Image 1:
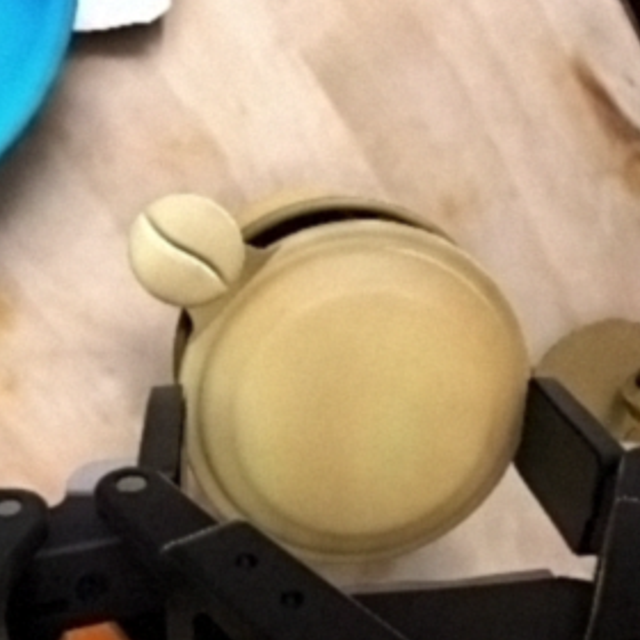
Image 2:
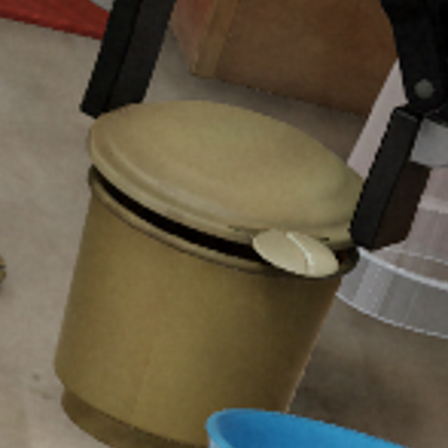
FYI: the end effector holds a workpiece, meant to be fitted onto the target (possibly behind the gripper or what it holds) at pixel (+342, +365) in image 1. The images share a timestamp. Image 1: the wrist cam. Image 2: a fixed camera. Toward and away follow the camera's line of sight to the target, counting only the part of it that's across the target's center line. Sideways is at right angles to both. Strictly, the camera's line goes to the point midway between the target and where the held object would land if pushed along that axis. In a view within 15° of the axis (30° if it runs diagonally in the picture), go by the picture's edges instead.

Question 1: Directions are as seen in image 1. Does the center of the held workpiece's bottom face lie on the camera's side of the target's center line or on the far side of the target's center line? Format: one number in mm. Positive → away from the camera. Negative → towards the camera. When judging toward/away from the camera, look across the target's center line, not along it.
6.5
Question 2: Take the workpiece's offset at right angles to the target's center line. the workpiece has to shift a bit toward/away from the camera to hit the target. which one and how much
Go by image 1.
toward, 6.5 mm
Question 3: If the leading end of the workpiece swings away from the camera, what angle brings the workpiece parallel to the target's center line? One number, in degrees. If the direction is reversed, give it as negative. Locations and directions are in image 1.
-5
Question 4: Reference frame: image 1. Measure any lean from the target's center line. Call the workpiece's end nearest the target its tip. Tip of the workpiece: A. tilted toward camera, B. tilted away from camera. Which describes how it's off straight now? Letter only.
B
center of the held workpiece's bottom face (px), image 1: [359, 402]
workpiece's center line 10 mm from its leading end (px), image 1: [368, 419]
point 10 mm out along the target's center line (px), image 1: [351, 384]
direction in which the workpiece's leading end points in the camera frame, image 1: [0.01, -0.31, 0.95]
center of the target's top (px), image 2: [224, 210]
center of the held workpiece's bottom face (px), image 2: [232, 181]
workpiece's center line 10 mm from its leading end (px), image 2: [243, 145]
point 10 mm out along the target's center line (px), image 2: [236, 173]
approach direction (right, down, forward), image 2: [-0.30, 0.88, 0.36]
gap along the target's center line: 5.7 mm
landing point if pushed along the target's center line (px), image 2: [225, 202]
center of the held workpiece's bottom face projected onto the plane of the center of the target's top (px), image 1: [353, 391]
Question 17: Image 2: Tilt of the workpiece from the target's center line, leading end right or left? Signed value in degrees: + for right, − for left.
1
